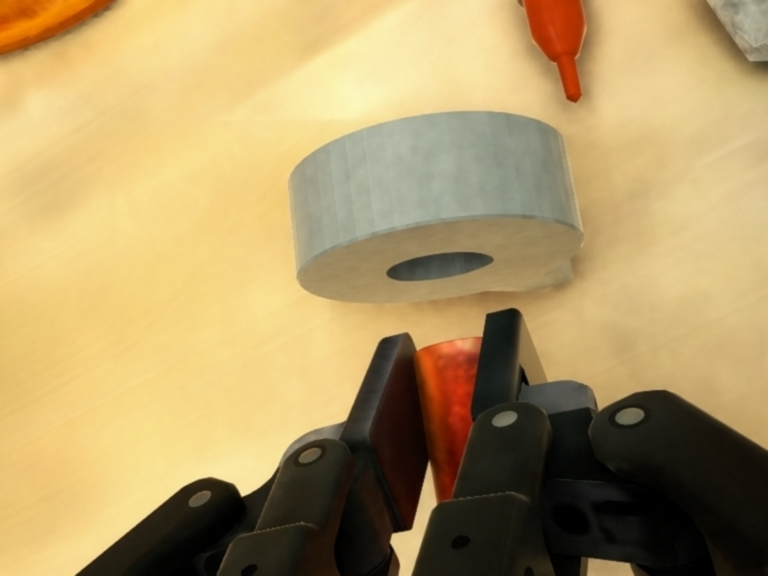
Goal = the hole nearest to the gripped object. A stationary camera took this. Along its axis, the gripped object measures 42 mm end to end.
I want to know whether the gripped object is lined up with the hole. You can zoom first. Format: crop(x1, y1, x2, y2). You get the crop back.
crop(320, 160, 630, 470)
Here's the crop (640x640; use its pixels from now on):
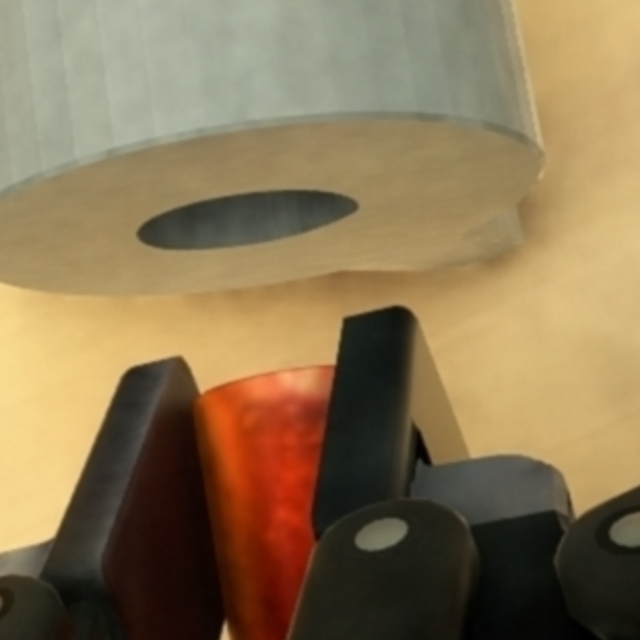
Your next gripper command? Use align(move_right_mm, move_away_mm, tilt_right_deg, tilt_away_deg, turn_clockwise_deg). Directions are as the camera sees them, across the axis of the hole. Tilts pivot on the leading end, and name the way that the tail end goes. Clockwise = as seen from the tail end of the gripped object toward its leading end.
align(-2.1, 13.2, -1, 1, 0)
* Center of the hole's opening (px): (247, 221)
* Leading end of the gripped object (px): (291, 384)
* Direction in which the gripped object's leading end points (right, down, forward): [-0.14, -0.96, 0.26]
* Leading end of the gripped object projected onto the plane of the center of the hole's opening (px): (262, 184)
